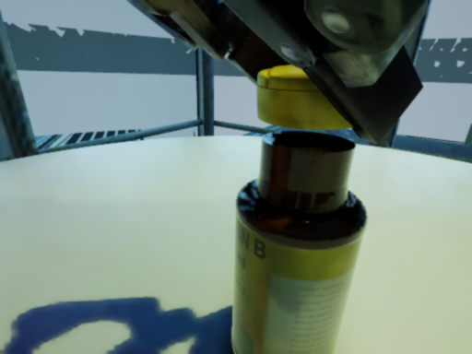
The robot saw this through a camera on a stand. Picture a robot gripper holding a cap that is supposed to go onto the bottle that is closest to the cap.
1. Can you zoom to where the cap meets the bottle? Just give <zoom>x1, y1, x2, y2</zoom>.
<zoom>230, 30, 420, 220</zoom>
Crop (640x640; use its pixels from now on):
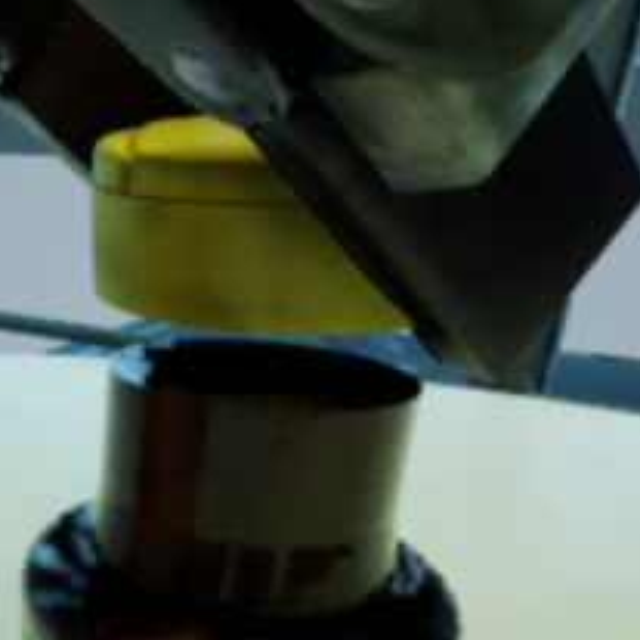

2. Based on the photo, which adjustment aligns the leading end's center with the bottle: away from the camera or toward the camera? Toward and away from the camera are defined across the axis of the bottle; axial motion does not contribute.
toward

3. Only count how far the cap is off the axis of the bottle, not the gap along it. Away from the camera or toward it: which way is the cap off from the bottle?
away

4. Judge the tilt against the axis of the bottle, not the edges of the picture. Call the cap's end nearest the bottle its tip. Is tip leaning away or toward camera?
away

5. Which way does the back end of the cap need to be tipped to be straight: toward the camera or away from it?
The back end needs to be tipped away from the camera.
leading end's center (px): (271, 286)
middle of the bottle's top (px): (259, 369)
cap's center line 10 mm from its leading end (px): (281, 191)
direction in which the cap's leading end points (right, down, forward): [0.03, 0.90, 0.44]
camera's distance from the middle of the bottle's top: 9.6 cm
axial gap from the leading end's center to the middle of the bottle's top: 8 mm
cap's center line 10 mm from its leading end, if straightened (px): (284, 190)
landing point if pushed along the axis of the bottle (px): (262, 355)
